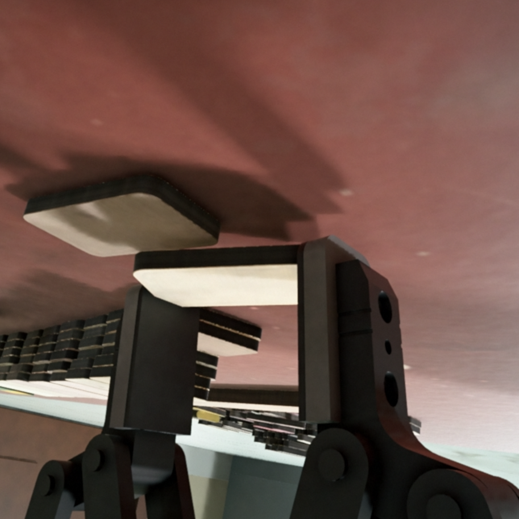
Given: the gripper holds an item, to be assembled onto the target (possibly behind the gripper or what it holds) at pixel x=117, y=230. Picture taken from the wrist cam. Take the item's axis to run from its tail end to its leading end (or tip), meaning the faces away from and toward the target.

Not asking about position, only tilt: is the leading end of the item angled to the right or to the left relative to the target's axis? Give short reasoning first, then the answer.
Leading end at [240, 269]
10 mm back along its center line: [239, 308]
If it were straight, that would be at [234, 307]
The difference has a component of 5.0 px to the right
At about 4.11 px/mm, that's 5.0 / 4.11 = 1.2 mm
Its tail end leans asin(1.2 / 10) = 7° that way, so its leading end points to the left
Answer: left
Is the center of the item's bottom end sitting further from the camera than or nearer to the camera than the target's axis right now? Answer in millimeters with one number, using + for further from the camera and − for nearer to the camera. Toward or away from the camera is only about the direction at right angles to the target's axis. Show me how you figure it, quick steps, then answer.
Leading end at [240, 269], target at [117, 230]
Gap along the axis ≈ 5.0 mm
Pushed straight on, it lands at [244, 250]
Its miss has a component of 7.5 px nearer to the camera
Scale that way ≈ 1.42 px/mm
Offset = 7.5 / 1.42 = 5.3 mm
Answer: -5.3
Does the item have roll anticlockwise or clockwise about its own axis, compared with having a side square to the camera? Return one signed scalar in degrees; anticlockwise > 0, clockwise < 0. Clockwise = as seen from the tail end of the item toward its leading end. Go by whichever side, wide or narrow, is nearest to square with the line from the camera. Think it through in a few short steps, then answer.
Across its leading end, its midline runs from [150, 272] to [338, 266]
Square to the camera, that would run from [145, 265] to [337, 273]
So it's rolled about 12° anticlockwise
Answer: 12
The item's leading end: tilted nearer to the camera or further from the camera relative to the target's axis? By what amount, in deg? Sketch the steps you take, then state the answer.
If it were straight, the item would be seen about 71° from end-on
It's seen about 69° from end-on
Its tail end leans 71 - 69 = 2° nearer to the camera, so its leading end points further from the camera
Answer: 2° further
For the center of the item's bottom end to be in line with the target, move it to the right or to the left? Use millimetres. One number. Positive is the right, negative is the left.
-32.4
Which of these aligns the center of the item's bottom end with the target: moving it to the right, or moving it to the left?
left
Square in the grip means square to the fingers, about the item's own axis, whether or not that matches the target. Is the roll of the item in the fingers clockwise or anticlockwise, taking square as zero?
clockwise
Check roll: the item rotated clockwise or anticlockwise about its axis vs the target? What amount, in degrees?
22° clockwise
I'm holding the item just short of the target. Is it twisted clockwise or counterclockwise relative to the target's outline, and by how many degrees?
Clockwise, 22 degrees.
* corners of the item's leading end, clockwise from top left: [129, 251], [336, 242], [340, 285], [167, 290]
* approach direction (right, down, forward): [0.17, -0.92, 0.36]
